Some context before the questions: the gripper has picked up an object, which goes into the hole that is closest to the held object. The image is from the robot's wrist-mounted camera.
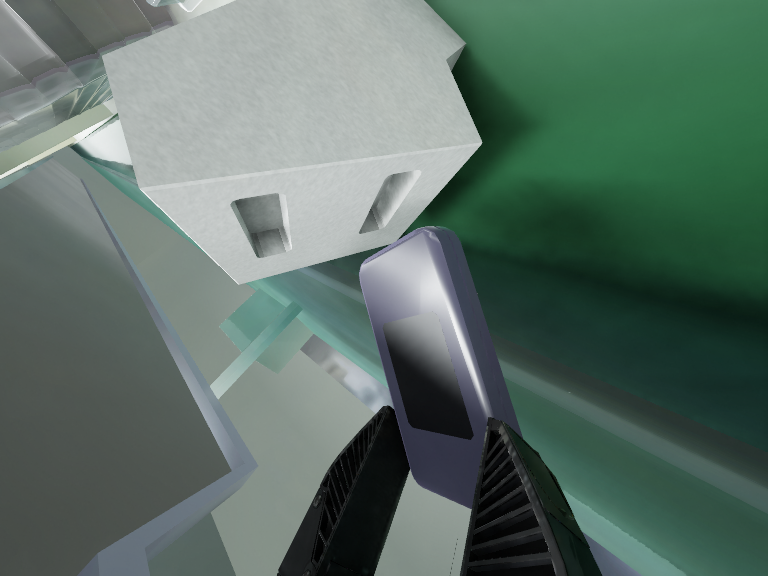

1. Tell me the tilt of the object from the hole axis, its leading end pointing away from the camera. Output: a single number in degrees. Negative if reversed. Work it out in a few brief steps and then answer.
If it were straight, the object would be seen about 76° from end-on
It's seen about 76° from end-on
Its back end leans 76 - 76 = 0°
Final answer: 0
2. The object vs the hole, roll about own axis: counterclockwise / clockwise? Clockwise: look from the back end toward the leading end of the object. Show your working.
Across its leading end, its midline runs from (370, 260) to (435, 223)
Matched to the hole, that would run from (383, 258) to (419, 224)
So it's rolled about 21° clockwise
Final answer: clockwise
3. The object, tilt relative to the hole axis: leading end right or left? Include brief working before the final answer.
Leading end at (398, 244)
50 mm back along its center line: (429, 352)
If it were straight, that would be at (438, 349)
The difference has a component of 9.7 px left
At about 2.3 px/mm, that's 9.7 / 2.3 = 4.2 mm
Its back end leans asin(4.2 / 50) = 5° that way, so its leading end points right
Final answer: right
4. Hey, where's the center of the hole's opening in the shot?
(385, 207)
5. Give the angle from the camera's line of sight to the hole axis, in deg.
68
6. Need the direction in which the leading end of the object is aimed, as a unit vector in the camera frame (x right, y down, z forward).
[-0.27, -0.96, 0.11]
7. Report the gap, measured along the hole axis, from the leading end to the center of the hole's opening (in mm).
20.0
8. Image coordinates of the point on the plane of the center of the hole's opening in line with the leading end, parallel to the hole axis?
(383, 205)
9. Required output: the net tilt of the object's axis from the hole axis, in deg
5
